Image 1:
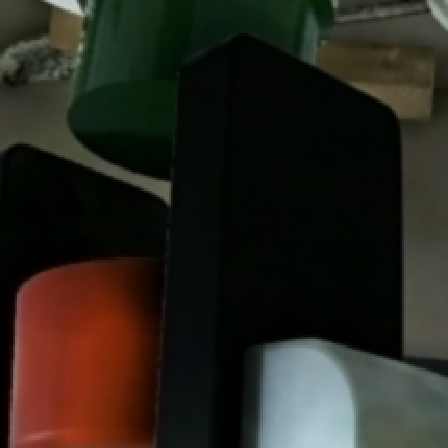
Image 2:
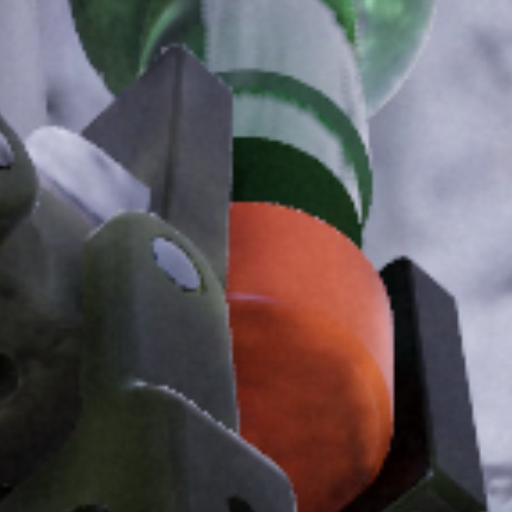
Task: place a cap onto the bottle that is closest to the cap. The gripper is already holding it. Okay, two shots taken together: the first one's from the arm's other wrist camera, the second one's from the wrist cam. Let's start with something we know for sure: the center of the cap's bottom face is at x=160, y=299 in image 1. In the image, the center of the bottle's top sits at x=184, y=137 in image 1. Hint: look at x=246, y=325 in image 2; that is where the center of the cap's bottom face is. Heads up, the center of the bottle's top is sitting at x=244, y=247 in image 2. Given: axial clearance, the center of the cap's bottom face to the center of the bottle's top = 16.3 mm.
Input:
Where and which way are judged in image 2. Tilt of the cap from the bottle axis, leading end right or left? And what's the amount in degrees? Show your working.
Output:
Leading end at x=246, y=325
10 mm back along its center line: x=240, y=391
If it were straight, that would be at x=245, y=378
The difference has a component of 4.9 px left
At about 11.77 px/mm, that's 4.9 / 11.77 = 0.4 mm
Its tail end leans asin(0.4 / 10) = 2° that way, so its leading end points right
So: Right, 2°

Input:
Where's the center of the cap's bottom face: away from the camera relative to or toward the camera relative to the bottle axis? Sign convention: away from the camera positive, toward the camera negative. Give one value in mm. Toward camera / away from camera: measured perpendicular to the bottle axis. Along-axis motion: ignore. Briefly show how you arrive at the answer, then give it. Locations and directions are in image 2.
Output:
Image 2: leading end at x=246, y=325, bottle at x=244, y=247
Image 1: leading end at x=160, y=299, bottle at x=184, y=137
Let g be the gap along the axis, d the offset away from image 2's camera, and s the offset to the right in image 2
s ≈ 0.4 mm
In image 2 it looks 6.9 mm out along the axis: 0.42 g + 0.91 d = 6.9
In image 1 it looks 14.7 mm out along the axis: 0.91 g - 0.04 d - 0.42 s = 14.7
Solving: g = 16.3 mm, d = 0.0 mm
So: 0.0

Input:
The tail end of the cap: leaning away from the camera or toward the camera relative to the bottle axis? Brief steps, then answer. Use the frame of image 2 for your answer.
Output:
If it were straight, the cap would be seen about 27° from end-on
It's seen about 34° from end-on
Its tail end leans 34 - 27 = 7° away from the camera, so its leading end points toward the camera
So: Away

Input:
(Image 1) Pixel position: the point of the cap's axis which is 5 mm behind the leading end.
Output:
x=159, y=353

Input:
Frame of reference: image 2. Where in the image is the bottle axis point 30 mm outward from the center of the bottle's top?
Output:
x=241, y=398

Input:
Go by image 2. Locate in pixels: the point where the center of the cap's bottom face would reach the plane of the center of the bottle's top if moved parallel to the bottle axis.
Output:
x=248, y=248

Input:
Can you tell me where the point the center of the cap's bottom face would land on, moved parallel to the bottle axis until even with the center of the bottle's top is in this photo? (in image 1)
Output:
x=185, y=136

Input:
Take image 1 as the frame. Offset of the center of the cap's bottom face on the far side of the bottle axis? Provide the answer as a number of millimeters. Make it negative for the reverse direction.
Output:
-0.4
